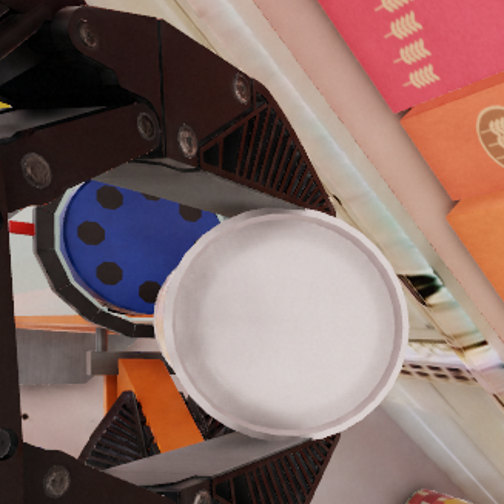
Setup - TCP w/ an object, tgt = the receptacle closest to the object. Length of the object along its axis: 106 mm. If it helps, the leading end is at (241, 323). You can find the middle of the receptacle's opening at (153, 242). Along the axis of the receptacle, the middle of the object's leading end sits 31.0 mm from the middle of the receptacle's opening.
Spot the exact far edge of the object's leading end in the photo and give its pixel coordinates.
(317, 311)
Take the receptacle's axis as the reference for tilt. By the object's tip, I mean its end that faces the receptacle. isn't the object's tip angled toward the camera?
no
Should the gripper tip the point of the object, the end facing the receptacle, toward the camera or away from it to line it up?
Toward the camera
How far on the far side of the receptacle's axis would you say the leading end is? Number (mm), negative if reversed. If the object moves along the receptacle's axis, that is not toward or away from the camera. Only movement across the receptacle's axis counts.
+16.4
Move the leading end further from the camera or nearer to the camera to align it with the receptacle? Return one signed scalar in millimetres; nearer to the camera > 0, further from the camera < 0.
+16.4
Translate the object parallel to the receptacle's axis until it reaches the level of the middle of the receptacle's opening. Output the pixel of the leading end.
(212, 322)
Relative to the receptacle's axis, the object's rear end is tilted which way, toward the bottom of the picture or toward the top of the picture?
Up
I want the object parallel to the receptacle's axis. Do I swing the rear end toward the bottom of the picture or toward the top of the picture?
Down
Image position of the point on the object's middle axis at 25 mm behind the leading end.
(250, 323)
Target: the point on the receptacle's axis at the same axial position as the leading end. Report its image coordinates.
(178, 236)
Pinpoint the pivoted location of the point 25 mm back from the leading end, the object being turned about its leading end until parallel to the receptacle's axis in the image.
(267, 323)
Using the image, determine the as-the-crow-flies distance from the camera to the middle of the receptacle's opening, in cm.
31.0 cm
